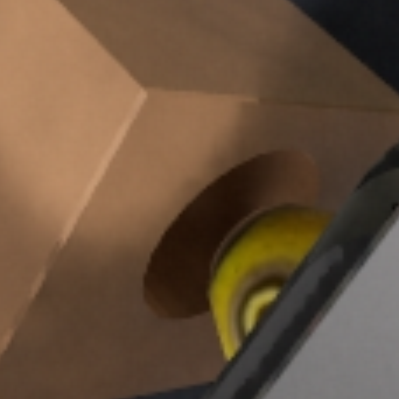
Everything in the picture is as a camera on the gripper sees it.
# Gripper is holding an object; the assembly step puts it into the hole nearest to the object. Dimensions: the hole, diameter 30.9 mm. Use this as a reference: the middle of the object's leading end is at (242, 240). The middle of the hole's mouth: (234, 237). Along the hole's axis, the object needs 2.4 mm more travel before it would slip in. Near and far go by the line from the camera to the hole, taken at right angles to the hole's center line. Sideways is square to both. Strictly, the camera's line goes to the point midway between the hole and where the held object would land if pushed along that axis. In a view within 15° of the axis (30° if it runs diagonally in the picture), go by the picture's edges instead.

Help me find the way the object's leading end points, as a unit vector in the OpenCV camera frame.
[-0.67, -0.60, 0.43]
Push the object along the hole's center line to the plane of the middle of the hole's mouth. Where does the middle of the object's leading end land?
(232, 229)
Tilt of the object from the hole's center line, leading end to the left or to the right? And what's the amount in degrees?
Left, 4°
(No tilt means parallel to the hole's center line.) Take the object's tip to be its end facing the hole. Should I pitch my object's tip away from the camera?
Yes.
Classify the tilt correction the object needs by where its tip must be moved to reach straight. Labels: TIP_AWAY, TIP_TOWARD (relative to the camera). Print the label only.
TIP_AWAY
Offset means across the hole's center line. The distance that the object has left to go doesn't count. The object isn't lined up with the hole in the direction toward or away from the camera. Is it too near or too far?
Too near
